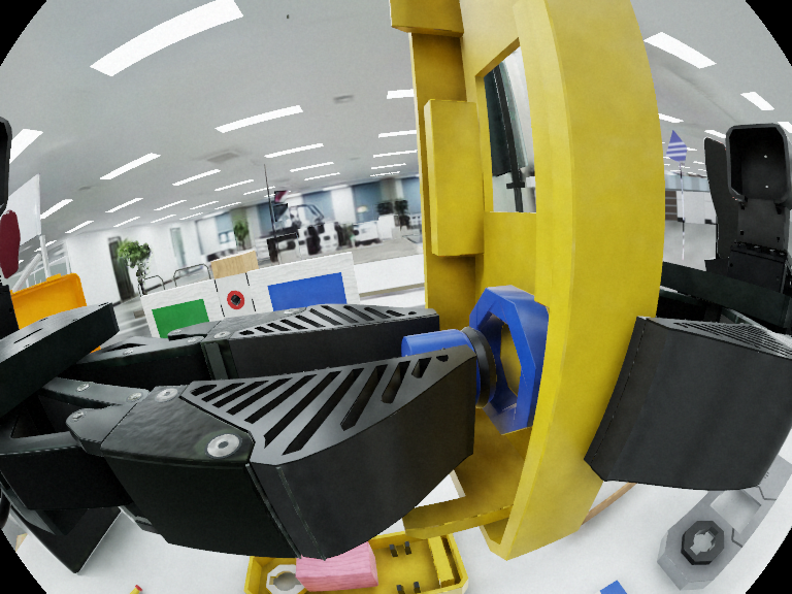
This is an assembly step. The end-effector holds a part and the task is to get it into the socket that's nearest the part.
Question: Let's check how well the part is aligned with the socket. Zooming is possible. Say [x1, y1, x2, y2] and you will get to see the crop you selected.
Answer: [400, 240, 600, 440]
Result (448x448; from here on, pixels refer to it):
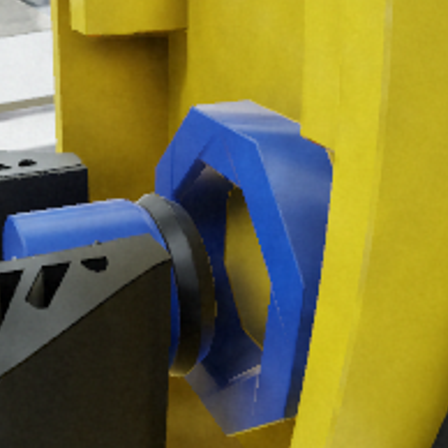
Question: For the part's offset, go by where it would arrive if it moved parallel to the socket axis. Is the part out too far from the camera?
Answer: Yes
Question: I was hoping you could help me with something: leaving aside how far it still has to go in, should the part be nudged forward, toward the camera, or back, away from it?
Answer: forward
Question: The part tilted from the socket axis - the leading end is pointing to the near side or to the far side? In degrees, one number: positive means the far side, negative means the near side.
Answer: -1
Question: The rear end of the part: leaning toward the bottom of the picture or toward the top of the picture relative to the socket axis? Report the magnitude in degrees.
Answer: down, 1°
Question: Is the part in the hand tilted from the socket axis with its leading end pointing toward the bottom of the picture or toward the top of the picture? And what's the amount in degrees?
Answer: up, 1°
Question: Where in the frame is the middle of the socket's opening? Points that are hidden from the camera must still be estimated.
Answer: (211,276)
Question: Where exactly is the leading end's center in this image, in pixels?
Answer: (182,281)
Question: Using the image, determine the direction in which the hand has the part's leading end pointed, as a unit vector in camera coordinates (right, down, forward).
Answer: [0.98, -0.12, 0.13]
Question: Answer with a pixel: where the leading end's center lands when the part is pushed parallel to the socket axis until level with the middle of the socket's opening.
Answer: (196,279)
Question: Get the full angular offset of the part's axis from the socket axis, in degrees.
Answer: 2°
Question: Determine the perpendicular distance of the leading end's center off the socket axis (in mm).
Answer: 4.6 mm
